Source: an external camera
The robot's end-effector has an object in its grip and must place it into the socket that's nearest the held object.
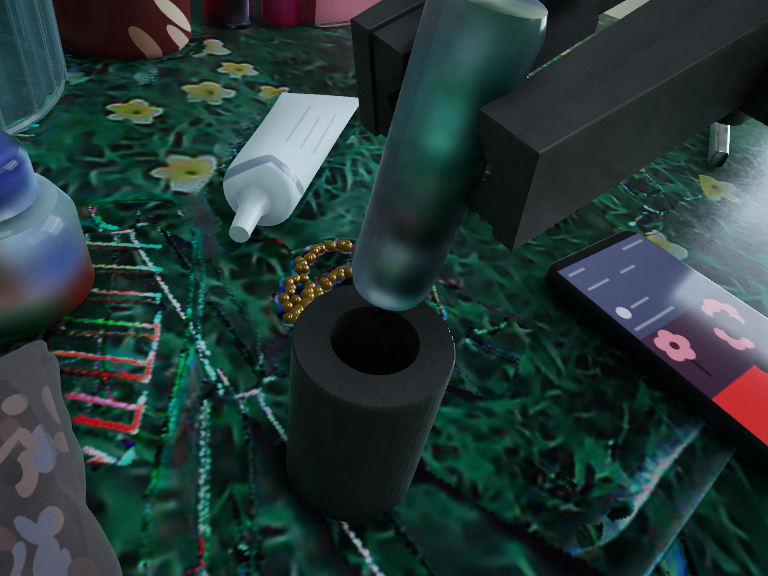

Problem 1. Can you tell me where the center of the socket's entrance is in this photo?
(375, 338)
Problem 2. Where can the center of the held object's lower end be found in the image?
(389, 282)
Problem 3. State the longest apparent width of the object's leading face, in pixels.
78
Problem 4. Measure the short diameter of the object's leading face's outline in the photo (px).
53
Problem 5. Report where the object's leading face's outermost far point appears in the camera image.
(394, 258)
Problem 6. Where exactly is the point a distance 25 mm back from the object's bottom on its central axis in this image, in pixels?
(423, 189)
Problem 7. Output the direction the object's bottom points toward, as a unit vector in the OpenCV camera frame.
[-0.24, 0.68, 0.69]
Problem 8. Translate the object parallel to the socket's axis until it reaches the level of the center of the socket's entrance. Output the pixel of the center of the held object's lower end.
(377, 338)
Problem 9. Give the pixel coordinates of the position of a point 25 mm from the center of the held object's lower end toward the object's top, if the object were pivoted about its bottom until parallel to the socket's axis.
(409, 184)
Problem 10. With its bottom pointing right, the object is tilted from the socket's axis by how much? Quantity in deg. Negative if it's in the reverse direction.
-6
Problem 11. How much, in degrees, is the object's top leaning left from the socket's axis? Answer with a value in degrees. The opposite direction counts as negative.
-6
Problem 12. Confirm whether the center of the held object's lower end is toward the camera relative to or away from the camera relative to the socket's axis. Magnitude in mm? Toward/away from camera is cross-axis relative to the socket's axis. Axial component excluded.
0.1 mm away
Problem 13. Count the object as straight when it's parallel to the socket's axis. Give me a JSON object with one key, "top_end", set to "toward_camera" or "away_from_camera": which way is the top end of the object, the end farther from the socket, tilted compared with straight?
{"top_end": "toward_camera"}
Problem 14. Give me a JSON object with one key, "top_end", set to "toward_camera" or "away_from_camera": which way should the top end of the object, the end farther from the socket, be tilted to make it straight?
{"top_end": "away_from_camera"}
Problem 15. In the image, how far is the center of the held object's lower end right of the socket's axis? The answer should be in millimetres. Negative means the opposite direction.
0.5
